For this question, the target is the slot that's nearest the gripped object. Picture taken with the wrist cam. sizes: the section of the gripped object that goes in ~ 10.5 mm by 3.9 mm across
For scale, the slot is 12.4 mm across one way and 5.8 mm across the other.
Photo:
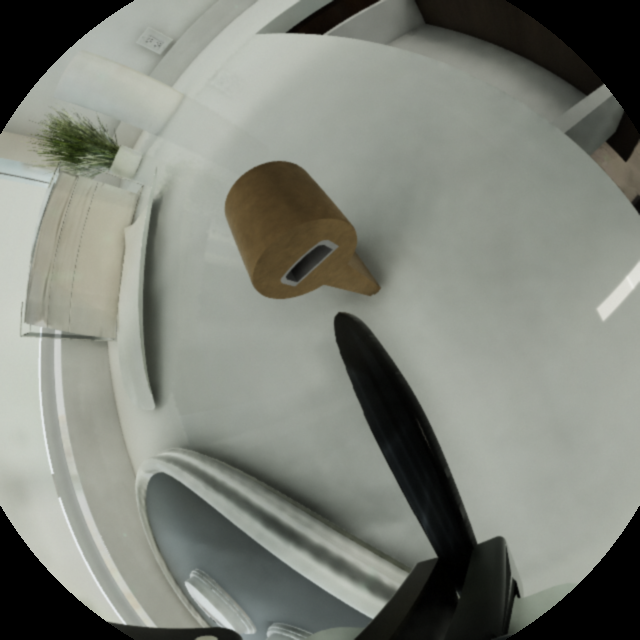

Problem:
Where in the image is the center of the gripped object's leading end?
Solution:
(339, 313)

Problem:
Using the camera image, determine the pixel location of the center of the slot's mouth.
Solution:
(307, 263)

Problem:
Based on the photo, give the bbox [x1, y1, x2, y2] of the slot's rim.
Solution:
[286, 245, 332, 282]

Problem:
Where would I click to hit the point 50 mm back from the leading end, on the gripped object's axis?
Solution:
(435, 498)

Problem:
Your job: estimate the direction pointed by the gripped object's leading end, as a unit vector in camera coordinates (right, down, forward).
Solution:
[-0.42, -0.82, 0.38]

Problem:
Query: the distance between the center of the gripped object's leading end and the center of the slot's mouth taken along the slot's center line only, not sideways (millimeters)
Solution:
11.8 mm

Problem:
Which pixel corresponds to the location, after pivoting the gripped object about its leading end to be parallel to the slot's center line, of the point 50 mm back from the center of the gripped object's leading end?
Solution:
(438, 493)

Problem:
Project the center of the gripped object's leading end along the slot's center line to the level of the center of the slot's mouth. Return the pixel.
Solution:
(317, 277)

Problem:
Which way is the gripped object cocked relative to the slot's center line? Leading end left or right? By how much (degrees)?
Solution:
right, 1 degree

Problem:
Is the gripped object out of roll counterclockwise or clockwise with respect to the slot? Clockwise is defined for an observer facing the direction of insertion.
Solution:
counterclockwise

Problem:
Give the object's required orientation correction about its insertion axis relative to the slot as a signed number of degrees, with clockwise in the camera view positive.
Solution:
10°

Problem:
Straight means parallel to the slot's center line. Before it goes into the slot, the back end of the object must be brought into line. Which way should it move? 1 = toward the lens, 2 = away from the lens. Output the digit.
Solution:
2

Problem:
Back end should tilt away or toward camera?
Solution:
away

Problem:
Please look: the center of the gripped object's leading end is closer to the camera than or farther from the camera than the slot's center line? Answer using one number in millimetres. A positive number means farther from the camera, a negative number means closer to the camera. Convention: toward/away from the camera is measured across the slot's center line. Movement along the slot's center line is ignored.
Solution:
8.1

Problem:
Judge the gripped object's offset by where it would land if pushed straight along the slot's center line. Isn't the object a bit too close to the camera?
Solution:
No

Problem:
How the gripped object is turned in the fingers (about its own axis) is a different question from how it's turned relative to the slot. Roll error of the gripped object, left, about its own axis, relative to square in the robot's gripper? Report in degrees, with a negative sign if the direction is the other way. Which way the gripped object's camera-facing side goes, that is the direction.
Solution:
14
